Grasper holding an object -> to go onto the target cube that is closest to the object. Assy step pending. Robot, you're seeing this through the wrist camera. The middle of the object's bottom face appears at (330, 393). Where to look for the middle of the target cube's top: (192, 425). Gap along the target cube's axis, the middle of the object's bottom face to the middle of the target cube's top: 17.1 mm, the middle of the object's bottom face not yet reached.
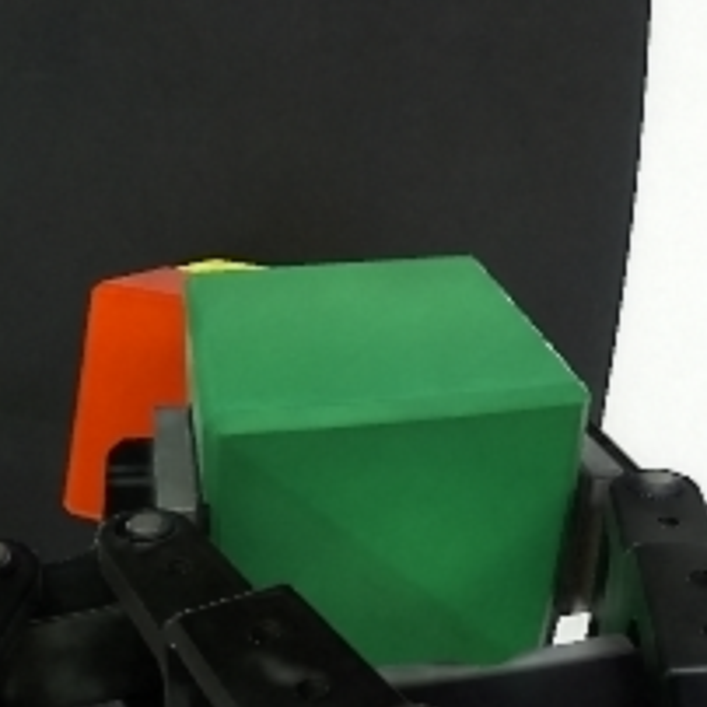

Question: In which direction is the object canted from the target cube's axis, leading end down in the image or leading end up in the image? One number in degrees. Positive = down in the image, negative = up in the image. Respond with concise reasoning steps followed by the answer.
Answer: Leading end at (330, 393)
30 mm back along its center line: (367, 489)
If it were straight, that would be at (304, 430)
The difference has a component of 61.5 px down in the image
At about 6.62 px/mm, that's 61.5 / 6.62 = 9.3 mm
Its tail end leans asin(9.3 / 30) = 18° that way, so its leading end points up in the image
Final answer: -18

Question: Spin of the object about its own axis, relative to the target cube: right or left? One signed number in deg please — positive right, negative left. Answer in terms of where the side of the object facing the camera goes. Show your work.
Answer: Across its leading end, its midline runs from (188, 402) to (466, 382)
Matched to the target cube, that would run from (189, 384) to (463, 399)
So it's rolled about 8° left
Final answer: -8

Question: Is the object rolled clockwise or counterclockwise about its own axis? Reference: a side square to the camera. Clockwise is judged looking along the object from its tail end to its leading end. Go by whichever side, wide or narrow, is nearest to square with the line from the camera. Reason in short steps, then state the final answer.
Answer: Across its leading end, its midline runs from (188, 402) to (466, 382)
Square to the camera, that would run from (198, 443) to (462, 339)
So it's rolled about 20° clockwise
Final answer: clockwise

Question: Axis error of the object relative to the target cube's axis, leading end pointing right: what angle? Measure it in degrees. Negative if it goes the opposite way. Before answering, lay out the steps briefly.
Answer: Leading end at (330, 393)
30 mm back along its center line: (367, 489)
If it were straight, that would be at (304, 430)
The difference has a component of 61.8 px right
At about 6.81 px/mm, that's 61.8 / 6.81 = 9.1 mm
Its tail end leans asin(9.1 / 30) = 18° that way, so its leading end points left
Final answer: -18

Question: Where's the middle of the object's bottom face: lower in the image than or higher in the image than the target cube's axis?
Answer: higher

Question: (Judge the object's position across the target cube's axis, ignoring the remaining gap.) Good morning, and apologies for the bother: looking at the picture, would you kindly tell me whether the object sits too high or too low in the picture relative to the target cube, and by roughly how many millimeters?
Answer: Too high, by 10.6 mm

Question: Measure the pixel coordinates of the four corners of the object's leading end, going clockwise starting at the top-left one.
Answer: (184, 269), (477, 252), (453, 496), (191, 518)

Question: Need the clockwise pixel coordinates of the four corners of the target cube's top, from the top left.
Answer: (92, 284), (333, 325), (291, 564), (62, 511)

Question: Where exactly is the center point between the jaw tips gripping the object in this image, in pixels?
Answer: (341, 441)

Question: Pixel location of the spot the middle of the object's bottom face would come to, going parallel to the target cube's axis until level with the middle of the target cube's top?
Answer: (342, 377)
